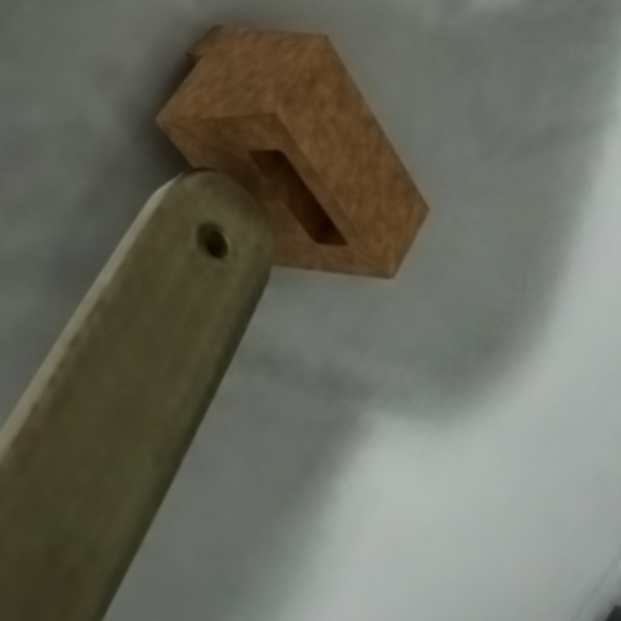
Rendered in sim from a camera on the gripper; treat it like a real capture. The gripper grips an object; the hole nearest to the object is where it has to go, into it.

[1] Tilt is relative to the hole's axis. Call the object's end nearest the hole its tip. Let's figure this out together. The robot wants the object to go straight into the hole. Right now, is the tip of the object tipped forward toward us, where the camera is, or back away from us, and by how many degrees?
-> Back away from us, 20 degrees.
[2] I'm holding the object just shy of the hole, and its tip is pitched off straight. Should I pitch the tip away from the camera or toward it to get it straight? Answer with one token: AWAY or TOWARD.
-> TOWARD
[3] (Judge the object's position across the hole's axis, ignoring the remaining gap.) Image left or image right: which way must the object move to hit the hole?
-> Image right
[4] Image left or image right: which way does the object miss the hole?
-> Image left
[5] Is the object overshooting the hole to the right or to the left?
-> left
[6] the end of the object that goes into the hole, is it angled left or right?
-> left
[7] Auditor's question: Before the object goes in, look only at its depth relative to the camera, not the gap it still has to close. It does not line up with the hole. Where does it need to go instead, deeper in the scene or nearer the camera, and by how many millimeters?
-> Nearer the camera, 4.0 mm
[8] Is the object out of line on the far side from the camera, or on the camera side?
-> On the far side from the camera, 4.0 mm.
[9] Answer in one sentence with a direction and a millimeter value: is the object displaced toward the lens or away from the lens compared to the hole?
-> It is displaced 4.0 mm away from the lens.
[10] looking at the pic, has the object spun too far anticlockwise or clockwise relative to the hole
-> anticlockwise
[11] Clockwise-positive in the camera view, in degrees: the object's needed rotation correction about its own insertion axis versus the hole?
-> 16°
